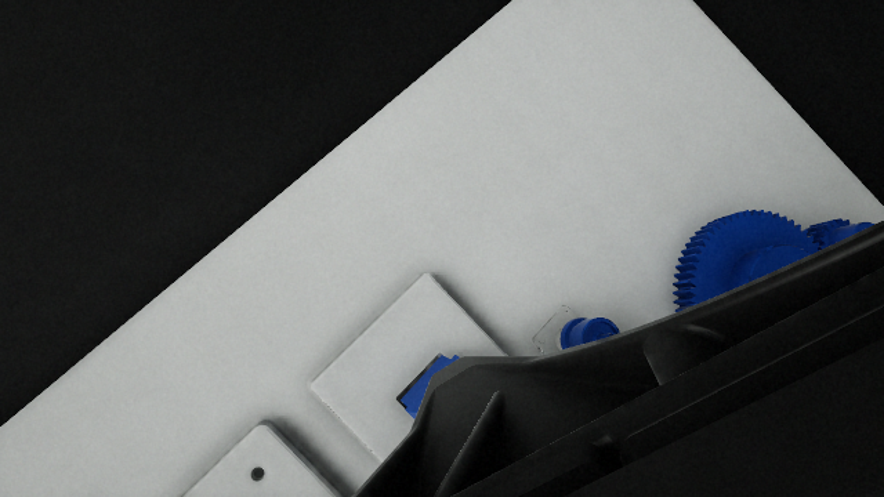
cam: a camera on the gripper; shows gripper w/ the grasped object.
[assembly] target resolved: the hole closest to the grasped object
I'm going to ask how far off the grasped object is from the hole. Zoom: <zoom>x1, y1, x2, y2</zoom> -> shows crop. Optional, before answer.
<zoom>350, 310, 490, 450</zoom>
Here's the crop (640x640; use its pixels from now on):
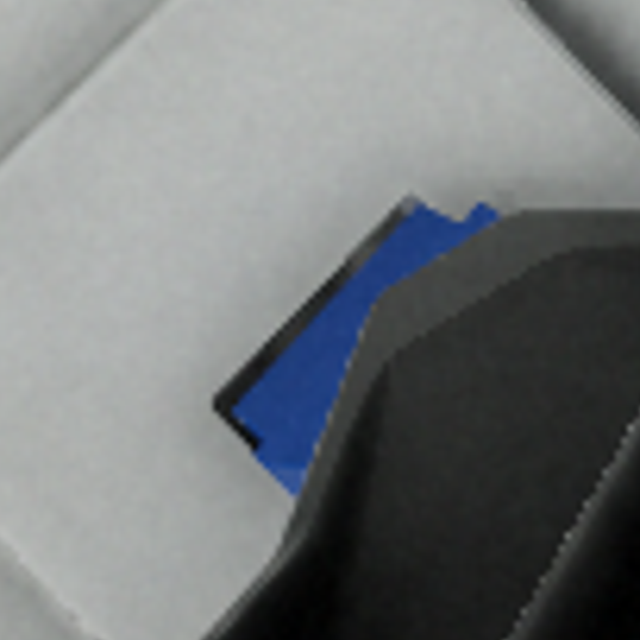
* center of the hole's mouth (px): [350, 336]
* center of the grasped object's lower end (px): [358, 337]
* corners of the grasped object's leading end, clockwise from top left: [420, 202], [480, 267], [295, 475], [231, 410]
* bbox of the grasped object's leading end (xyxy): [231, 202, 480, 475]
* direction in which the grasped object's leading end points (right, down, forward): [-0.39, -0.03, 0.92]
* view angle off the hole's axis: 11°
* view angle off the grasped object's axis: 26°
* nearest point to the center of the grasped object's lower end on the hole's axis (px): [362, 340]
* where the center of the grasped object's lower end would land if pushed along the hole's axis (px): [346, 333]
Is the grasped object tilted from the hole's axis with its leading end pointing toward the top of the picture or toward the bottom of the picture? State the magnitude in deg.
Hard to tell from this view: probably between 17° up and 12° down. A closer look or another angle would help.
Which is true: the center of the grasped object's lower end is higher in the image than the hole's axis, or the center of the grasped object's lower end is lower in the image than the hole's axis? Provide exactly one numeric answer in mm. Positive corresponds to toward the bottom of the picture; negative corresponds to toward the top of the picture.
-0.2
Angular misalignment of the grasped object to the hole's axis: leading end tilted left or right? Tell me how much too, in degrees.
Unclear from this view: probably between 27° left and 1° right. A closer look or another angle would help.
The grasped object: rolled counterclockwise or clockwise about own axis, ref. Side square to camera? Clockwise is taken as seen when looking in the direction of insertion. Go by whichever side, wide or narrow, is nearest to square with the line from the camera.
clockwise
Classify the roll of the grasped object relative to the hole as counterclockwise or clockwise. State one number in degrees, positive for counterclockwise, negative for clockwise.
1
